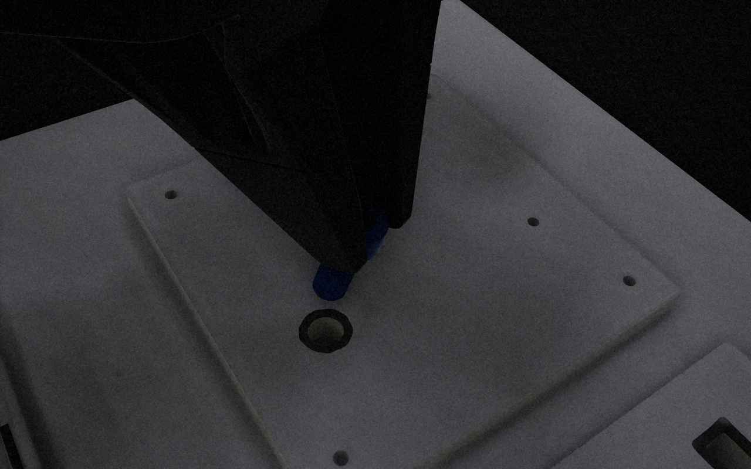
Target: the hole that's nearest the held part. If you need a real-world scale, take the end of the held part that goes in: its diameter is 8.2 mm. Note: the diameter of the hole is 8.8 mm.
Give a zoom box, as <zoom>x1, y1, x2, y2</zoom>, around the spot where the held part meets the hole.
<zoom>270, 260, 390, 380</zoom>
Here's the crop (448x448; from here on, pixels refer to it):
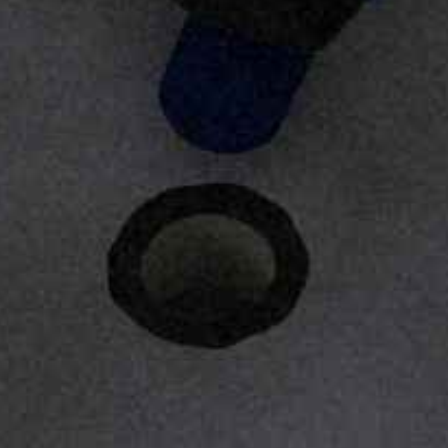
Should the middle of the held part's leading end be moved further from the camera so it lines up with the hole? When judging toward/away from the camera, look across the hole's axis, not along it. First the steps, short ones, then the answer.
Leading end at (221, 101), hole at (208, 262)
Gap along the axis ≈ 8.9 mm
Pushed straight in, it lands at (220, 180)
Its miss has a component of 82.4 px further from the camera
Scale that way ≈ 12.72 px/mm
Offset = 82.4 / 12.72 = 6.5 mm
Answer: No
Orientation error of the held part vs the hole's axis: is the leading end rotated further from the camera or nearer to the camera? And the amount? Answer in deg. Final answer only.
Further, 5 degrees
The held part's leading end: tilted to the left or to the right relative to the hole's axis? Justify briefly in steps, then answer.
Leading end at (221, 101)
10 mm back along its center line: (258, 17)
If it were straight, that would be at (223, 4)
The difference has a component of 35.6 px to the right
At about 16.38 px/mm, that's 35.6 / 16.38 = 2.2 mm
Its top leans asin(2.2 / 10) = 13° that way, so its leading end points to the left
Answer: Left
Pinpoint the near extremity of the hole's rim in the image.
(207, 322)
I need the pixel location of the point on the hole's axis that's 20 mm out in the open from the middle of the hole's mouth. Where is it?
(210, 79)
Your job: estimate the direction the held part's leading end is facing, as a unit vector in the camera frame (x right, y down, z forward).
[-0.28, 0.57, 0.77]
